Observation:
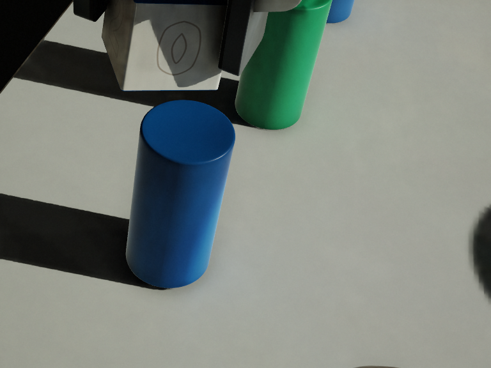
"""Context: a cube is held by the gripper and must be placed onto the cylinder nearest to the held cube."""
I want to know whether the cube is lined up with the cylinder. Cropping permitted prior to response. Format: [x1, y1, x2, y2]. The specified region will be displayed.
[10, 0, 290, 280]
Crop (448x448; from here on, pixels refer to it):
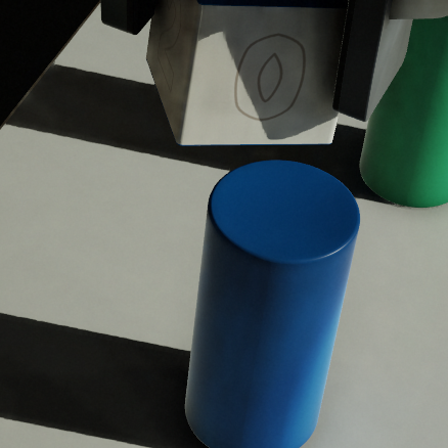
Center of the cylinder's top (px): (284, 208)
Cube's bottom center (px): (237, 99)
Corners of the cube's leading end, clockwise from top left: (145, 56), (293, 58), (332, 144), (174, 146)
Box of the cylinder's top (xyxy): [208, 158, 360, 261]
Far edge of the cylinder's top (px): (290, 158)
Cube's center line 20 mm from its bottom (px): (253, 8)
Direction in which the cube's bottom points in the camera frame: [-0.20, 0.75, 0.63]
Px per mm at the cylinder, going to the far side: 3.4
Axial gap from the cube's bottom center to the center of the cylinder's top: 15.1 mm
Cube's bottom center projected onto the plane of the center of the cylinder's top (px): (230, 160)
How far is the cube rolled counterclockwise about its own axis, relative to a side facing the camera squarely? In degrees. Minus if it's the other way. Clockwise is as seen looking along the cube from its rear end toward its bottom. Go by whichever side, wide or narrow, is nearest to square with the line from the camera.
18
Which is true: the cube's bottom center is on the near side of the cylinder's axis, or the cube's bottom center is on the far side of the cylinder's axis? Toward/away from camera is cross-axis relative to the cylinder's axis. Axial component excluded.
Far side
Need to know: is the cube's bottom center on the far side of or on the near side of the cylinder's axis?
Far side
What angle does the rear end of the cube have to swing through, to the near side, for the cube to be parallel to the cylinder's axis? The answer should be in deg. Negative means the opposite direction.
4
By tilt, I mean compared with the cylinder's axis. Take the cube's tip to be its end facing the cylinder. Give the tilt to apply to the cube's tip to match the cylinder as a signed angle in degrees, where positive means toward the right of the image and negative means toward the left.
+3°
